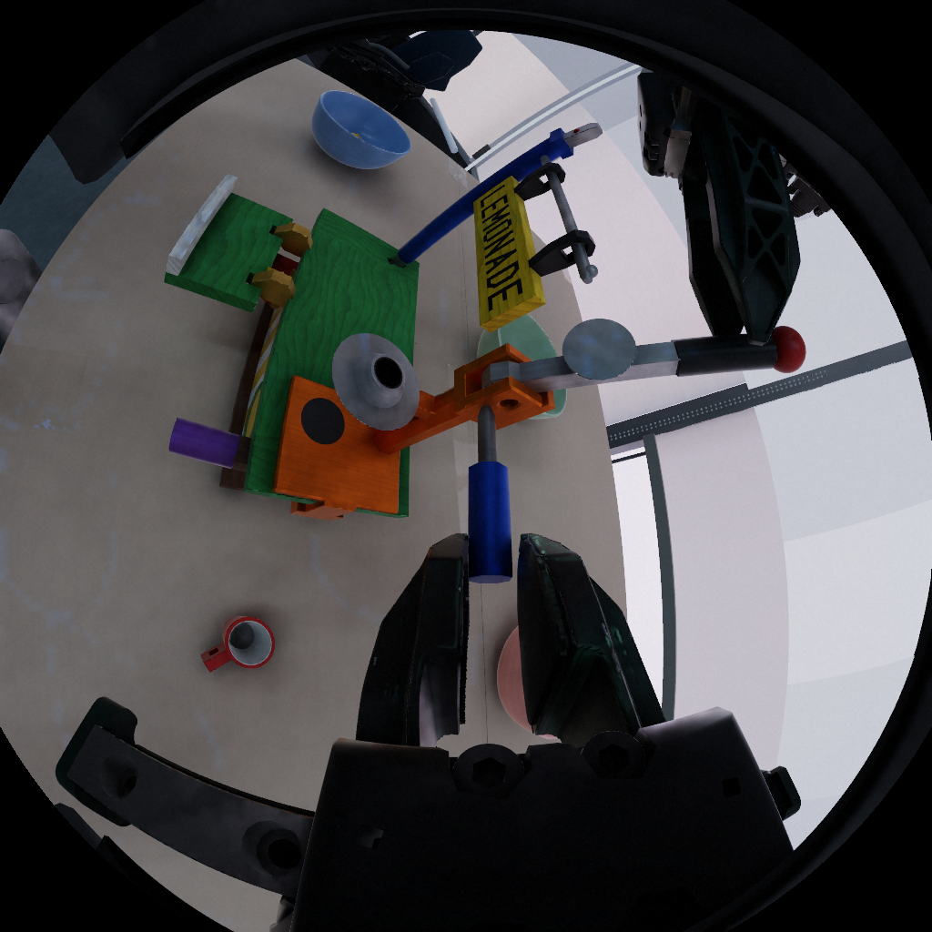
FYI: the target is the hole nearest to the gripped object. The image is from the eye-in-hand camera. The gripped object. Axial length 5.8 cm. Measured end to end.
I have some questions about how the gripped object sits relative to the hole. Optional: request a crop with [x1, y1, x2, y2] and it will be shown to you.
[400, 370, 530, 500]
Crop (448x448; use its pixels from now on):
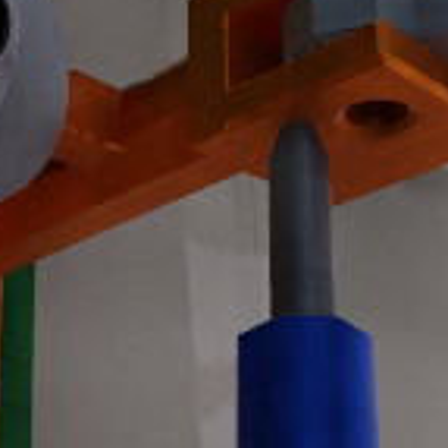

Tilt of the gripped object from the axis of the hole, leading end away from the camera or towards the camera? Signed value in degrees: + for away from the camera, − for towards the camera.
+12

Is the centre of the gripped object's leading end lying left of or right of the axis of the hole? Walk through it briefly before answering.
Leading end at (297, 130), hole at (376, 118)
Gap along the axis ≈ 0.9 mm
Pushed straight in, it lands at (297, 121)
Its miss has a component of 79.5 px left
Scale that way ≈ 9.97 px/mm
Offset = 79.5 / 9.97 = 8.0 mm
So: Left

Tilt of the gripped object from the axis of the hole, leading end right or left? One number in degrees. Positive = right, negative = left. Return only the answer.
0
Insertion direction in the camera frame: [-0.01, -0.96, 0.30]
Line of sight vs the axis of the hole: 63°
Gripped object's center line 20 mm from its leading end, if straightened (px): (304, 321)
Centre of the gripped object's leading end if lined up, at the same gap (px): (377, 126)
